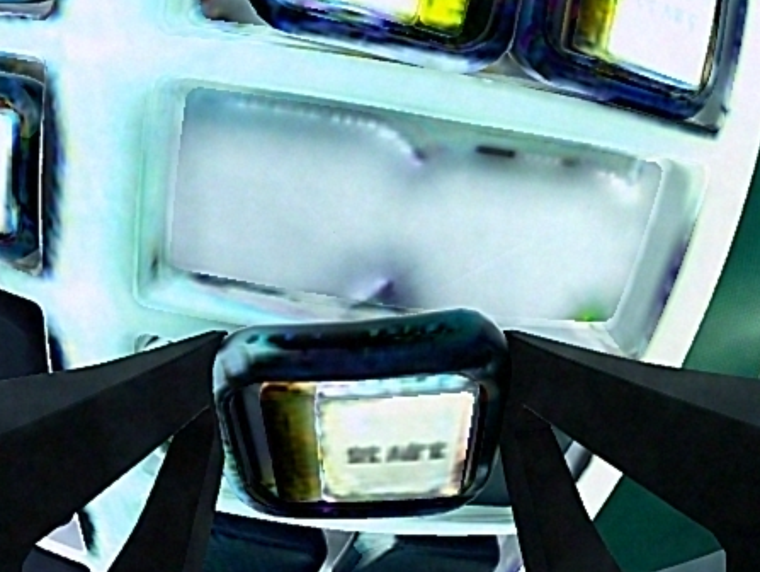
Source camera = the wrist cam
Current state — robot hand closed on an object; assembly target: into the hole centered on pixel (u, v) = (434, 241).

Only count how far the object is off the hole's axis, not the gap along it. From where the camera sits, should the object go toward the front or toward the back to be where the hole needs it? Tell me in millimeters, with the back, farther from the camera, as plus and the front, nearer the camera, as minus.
-21.2 mm
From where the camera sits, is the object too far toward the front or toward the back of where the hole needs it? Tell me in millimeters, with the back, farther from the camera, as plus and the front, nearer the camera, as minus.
+21.2 mm
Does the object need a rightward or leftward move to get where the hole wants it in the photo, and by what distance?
Rightward, 18.3 mm
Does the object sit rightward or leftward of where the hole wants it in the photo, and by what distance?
Leftward, 18.3 mm
